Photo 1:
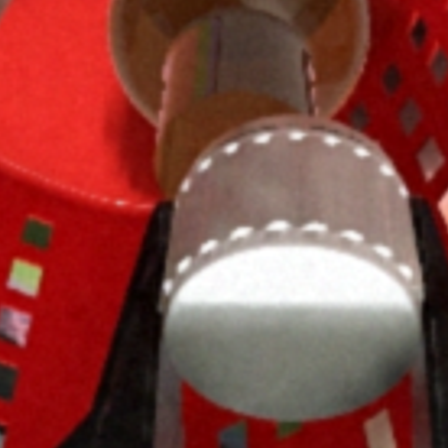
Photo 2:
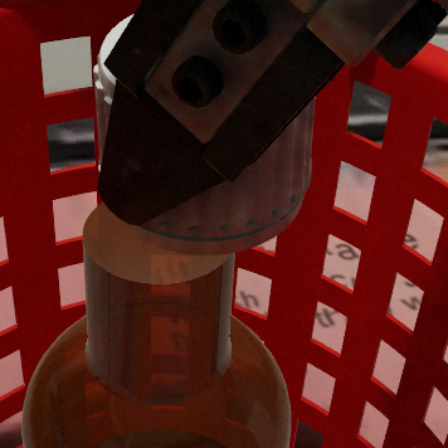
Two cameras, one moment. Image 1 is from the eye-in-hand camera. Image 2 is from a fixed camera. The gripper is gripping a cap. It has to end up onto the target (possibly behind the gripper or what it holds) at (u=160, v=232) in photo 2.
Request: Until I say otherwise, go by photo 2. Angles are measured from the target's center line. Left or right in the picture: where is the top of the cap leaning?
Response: Left

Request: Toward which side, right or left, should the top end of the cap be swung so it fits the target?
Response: right

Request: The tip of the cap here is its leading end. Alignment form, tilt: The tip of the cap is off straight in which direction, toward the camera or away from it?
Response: The tip is off straight by 3° away from the camera.

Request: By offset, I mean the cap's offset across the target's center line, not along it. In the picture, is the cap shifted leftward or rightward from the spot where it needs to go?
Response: It's shifted rightward.

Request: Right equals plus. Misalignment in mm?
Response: 7 mm

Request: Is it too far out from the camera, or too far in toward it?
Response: Too far out from the camera, 4 mm.
